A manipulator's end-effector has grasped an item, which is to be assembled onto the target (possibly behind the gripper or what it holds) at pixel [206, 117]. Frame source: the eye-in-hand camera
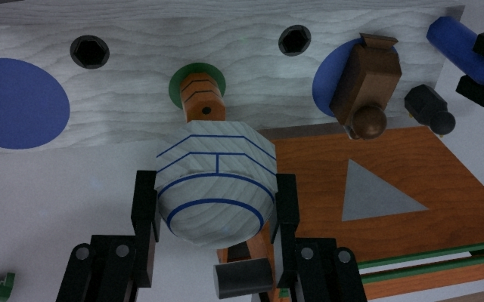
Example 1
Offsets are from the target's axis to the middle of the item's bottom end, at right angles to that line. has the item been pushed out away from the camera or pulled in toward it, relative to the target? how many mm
pulled in toward the camera, 0.8 mm
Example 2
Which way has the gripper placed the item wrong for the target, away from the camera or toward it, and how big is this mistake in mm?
Toward the camera, 0.8 mm.
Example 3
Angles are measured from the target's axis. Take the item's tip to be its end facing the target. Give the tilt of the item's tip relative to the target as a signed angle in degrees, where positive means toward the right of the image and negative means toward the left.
+13°
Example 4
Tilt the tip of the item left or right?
Left
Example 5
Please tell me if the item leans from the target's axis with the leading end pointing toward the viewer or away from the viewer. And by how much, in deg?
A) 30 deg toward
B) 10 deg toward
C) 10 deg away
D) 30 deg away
B
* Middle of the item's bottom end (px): (216, 157)
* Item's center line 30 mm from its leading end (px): (215, 237)
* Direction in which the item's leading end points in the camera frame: [-0.02, -0.79, 0.61]
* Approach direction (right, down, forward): [-0.23, -0.63, 0.74]
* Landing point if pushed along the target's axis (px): (204, 115)
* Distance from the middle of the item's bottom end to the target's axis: 1.0 mm
